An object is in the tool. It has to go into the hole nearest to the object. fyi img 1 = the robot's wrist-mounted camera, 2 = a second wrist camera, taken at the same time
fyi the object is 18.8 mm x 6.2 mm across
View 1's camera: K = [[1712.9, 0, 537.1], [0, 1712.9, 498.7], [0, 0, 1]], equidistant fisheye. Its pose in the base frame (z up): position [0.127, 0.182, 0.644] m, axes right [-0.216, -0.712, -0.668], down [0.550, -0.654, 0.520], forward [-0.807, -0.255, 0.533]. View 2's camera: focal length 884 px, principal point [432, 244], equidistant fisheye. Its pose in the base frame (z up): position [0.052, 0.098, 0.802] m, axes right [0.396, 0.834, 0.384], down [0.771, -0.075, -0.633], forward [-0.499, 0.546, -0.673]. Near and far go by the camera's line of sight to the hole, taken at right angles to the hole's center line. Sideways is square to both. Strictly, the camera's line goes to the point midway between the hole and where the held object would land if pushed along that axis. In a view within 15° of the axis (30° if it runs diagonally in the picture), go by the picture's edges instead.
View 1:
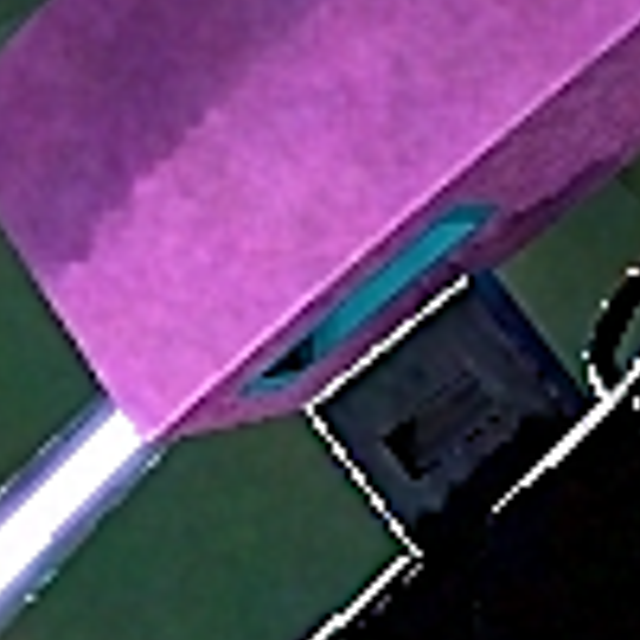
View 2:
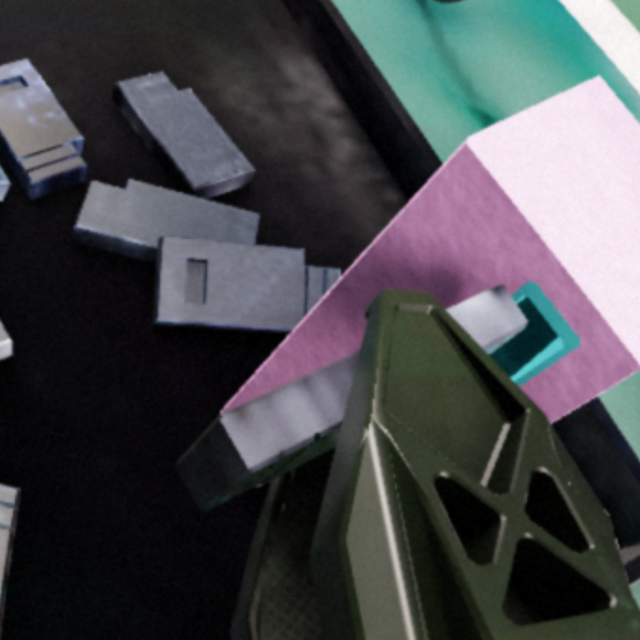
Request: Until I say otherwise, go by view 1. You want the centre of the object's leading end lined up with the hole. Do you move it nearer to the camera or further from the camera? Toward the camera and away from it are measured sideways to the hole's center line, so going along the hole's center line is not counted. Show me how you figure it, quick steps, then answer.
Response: View 1: leading end at [395, 336], hole at [367, 301]
View 2: leading end at [473, 336], hole at [499, 354]
Let g be the gap along the axis, d the offset away from view 1's camera, and s the offset to the right in view 1
s ≈ 0.2 mm
In view 1 it looks 3.8 mm out along the axis: 0.97 g + 0.23 d = 3.8
In view 2 it looks -3.8 mm across the axis (down is positive): -0.91 d - 0.41 s = -3.8
Solving: g = 2.9 mm, d = 4.1 mm
Answer: nearer
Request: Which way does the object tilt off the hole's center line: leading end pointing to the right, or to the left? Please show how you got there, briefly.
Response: Leading end at [395, 336]
10 mm back along its center line: [467, 432]
If it were straight, that would be at [463, 433]
The difference has a component of 4.3 px to the right
At about 12.05 px/mm, that's 4.3 / 12.05 = 0.4 mm
Its tail end leans asin(0.4 / 10) = 2° that way, so its leading end points to the left
Answer: left
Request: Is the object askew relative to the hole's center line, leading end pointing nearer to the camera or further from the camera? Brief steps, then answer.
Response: If it were straight, the object would be seen about 78° from end-on
It's seen about 85° from end-on
Its tail end leans 85 - 78 = 7° further from the camera, so its leading end points nearer to the camera
Answer: nearer
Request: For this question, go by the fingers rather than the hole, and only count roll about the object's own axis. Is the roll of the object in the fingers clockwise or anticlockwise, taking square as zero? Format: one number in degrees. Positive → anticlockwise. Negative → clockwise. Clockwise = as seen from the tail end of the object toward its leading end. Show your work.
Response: Across its leading end, its midline runs from [316, 401] to [478, 269]
Square in the fingers, that would run from [320, 398] to [475, 271]
So it's rolled about 5° clockwise
Answer: -5
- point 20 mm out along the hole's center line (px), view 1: [507, 501]
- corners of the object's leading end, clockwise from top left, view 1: [302, 408], [466, 274], [490, 265], [330, 394]
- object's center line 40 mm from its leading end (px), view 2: [216, 467]
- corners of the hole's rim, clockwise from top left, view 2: [440, 361], [525, 293], [566, 345], [475, 407]
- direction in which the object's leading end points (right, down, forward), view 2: [0.68, -0.27, 0.69]
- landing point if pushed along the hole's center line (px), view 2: [487, 326]
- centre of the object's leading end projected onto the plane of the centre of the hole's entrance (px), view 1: [375, 308]
